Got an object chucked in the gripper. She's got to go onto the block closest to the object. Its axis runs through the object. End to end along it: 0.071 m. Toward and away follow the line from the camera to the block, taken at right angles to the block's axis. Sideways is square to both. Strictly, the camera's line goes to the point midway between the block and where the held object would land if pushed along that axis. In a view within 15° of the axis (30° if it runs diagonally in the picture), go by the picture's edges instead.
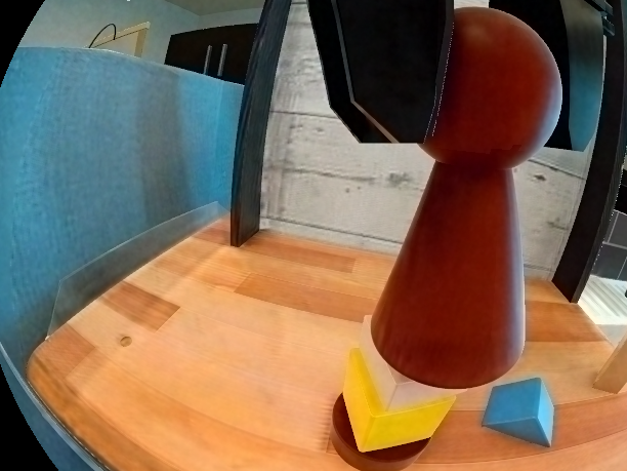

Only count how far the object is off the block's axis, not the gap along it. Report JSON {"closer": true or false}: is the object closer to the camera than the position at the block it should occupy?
{"closer": true}
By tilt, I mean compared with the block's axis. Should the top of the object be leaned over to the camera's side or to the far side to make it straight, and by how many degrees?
To the far side, 5 degrees.
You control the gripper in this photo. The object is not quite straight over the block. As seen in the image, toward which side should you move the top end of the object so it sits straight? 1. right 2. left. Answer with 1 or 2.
1
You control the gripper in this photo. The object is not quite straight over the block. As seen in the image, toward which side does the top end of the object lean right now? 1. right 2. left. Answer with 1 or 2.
2
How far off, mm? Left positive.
-5.7 mm
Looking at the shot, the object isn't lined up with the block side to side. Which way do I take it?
Left
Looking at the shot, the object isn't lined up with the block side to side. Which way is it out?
Right
